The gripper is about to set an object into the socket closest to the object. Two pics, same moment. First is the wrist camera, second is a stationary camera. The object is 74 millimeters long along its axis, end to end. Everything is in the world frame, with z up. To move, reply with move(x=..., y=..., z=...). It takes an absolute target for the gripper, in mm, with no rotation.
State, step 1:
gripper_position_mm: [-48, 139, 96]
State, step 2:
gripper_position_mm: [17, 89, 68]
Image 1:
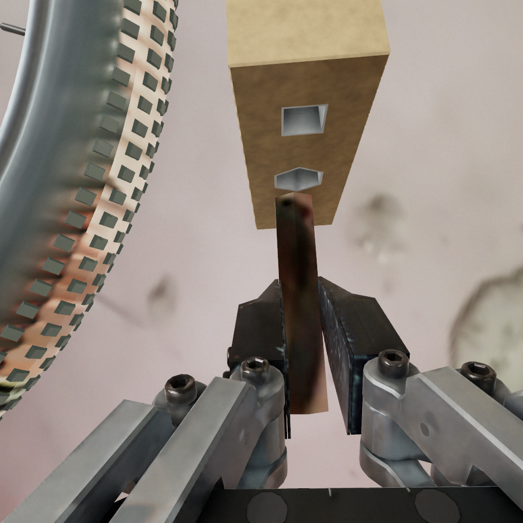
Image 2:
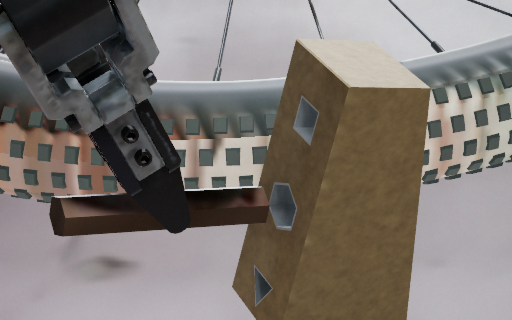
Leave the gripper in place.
move(x=17, y=89, z=68)

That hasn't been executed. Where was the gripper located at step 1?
[-48, 139, 96]
